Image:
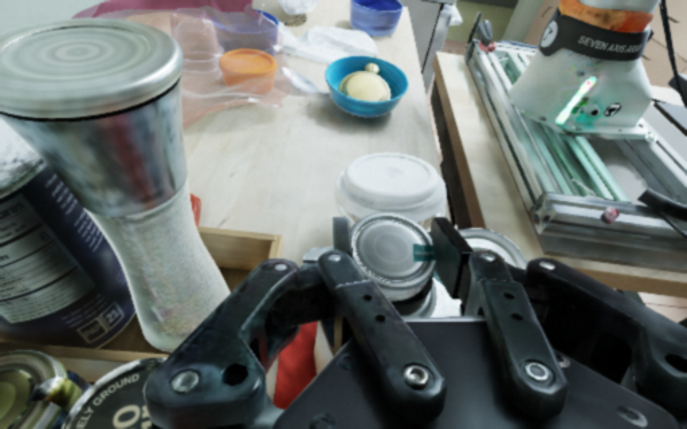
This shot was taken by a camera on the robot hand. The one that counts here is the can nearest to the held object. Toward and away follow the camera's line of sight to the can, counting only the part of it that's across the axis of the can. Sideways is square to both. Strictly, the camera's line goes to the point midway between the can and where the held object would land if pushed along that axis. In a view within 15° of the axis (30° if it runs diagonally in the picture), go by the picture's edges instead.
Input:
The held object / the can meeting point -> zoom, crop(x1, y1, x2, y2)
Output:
crop(280, 190, 470, 380)
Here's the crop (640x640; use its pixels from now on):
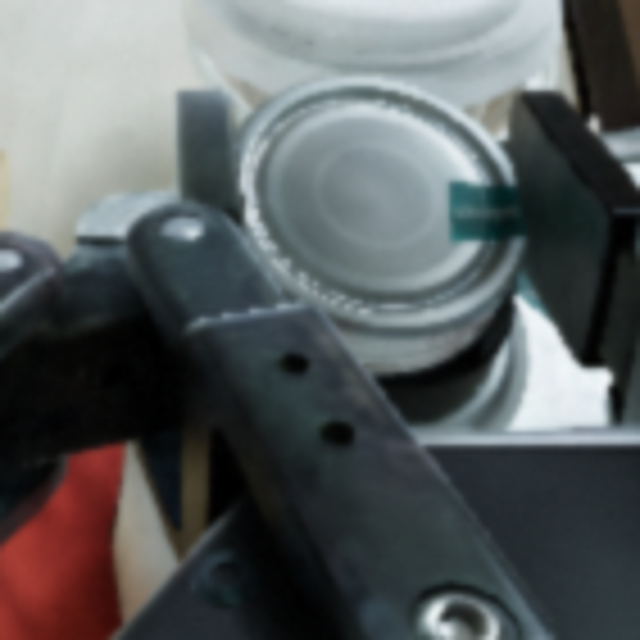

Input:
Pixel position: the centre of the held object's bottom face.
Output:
(358, 242)

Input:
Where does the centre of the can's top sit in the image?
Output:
(389, 269)

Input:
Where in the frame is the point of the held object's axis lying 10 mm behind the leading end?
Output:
(372, 204)

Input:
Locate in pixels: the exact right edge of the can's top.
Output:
(515, 320)

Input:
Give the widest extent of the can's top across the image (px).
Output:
266 px

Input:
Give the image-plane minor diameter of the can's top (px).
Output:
208 px

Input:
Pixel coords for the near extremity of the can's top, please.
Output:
(349, 375)

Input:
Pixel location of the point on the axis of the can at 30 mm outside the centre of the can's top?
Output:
(442, 138)

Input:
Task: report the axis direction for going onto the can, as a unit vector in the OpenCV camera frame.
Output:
[-0.12, 0.68, 0.73]

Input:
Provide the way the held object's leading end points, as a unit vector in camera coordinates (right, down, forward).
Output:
[-0.10, 0.63, 0.77]

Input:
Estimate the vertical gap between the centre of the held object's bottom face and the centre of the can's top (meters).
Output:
0.0030 m

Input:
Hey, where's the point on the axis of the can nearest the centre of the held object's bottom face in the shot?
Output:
(393, 257)

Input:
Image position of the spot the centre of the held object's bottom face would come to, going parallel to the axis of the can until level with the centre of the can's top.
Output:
(354, 254)

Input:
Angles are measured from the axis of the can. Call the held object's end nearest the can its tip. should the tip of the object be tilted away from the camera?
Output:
no

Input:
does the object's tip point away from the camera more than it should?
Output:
yes
